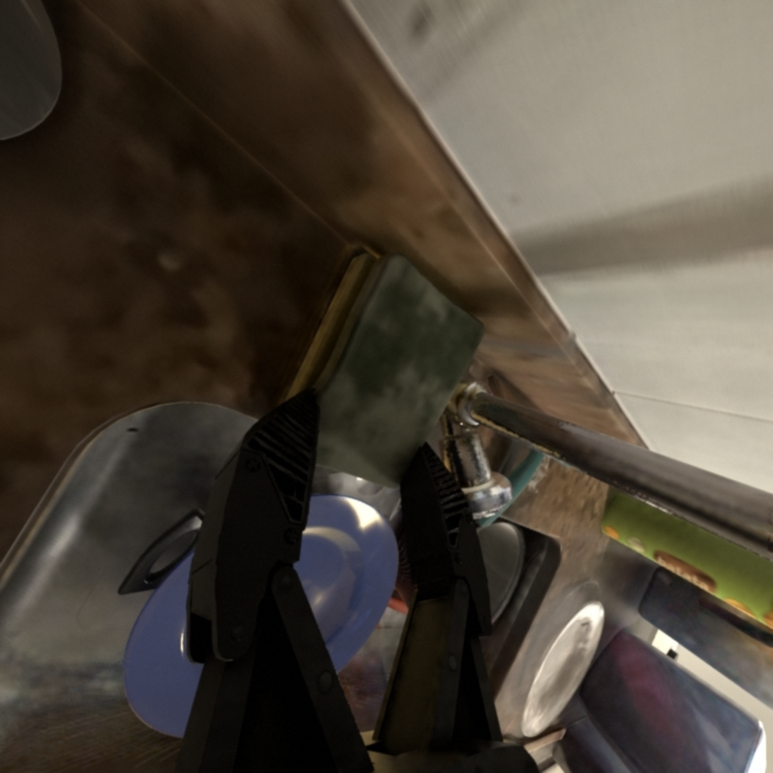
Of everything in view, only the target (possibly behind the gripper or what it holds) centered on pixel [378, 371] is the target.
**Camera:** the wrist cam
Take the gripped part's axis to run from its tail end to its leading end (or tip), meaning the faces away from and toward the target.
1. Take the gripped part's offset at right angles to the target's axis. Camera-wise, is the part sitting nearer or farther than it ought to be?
nearer

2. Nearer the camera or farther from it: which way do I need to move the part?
Farther from it.

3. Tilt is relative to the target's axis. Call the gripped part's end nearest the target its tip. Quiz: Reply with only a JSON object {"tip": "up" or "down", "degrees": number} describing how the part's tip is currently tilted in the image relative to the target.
{"tip": "up", "degrees": 6}

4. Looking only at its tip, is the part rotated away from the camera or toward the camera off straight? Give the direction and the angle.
Away from the camera, 3°

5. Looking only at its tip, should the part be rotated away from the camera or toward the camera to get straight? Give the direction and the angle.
Toward the camera, 3°

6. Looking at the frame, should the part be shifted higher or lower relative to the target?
Higher
